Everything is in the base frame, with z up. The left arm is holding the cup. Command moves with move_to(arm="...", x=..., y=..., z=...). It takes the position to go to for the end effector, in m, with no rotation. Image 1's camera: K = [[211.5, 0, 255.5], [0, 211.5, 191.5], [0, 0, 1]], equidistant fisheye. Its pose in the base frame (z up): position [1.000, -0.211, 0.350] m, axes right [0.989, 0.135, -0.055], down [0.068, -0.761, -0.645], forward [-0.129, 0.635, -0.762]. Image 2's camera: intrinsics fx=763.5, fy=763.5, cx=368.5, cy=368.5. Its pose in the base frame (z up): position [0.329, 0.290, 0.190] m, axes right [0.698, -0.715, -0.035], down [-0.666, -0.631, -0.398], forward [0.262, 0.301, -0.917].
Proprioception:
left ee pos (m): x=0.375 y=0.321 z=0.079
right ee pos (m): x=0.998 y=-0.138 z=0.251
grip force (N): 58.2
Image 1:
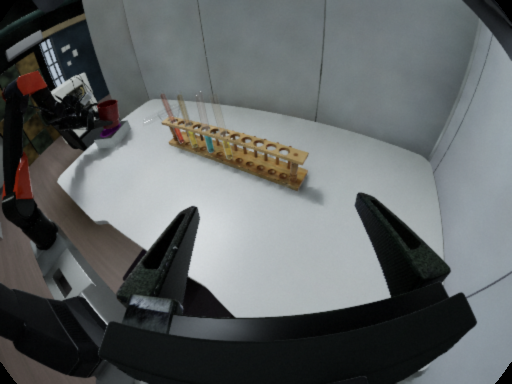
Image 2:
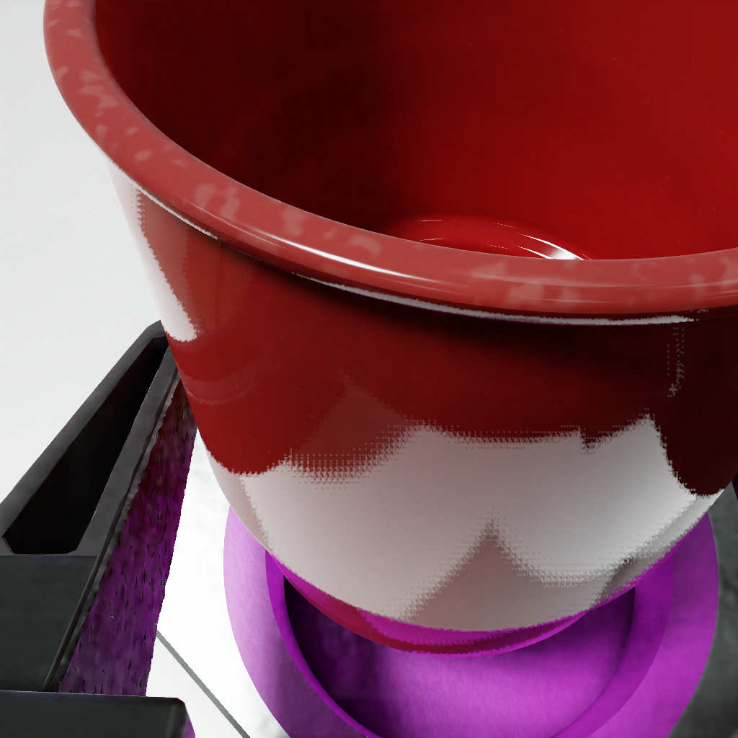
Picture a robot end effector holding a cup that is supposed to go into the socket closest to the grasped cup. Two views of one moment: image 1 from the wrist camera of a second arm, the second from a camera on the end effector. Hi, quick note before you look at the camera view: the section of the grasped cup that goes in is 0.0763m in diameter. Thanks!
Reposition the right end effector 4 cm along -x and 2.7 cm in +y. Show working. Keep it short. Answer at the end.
Now at x=0.998 y=-0.138 z=0.251
Move by x=-0.040 y=0.027 z=0.000
x: 0.998 - 0.040 = 0.958
y: -0.138 + 0.027 = -0.111
z: 0.251 + 0.000 = 0.251
Answer: move_to(arm="right", x=0.958, y=-0.111, z=0.251)
